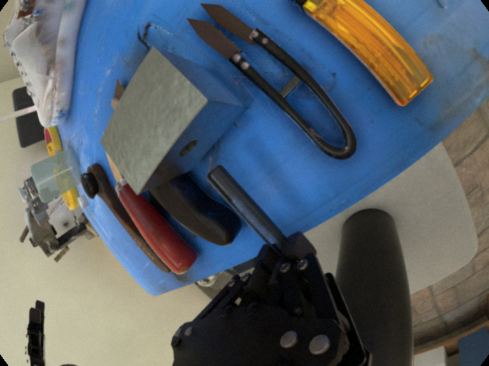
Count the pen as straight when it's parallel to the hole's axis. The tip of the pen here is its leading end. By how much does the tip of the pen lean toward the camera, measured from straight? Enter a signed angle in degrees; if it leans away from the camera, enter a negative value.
7°
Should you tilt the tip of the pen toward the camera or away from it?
away
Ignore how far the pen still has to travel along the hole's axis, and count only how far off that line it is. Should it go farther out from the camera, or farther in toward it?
Farther in toward the camera, 7.5 mm.
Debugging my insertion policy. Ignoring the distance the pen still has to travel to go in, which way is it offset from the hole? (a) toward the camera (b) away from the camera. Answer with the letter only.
b
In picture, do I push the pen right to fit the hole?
No
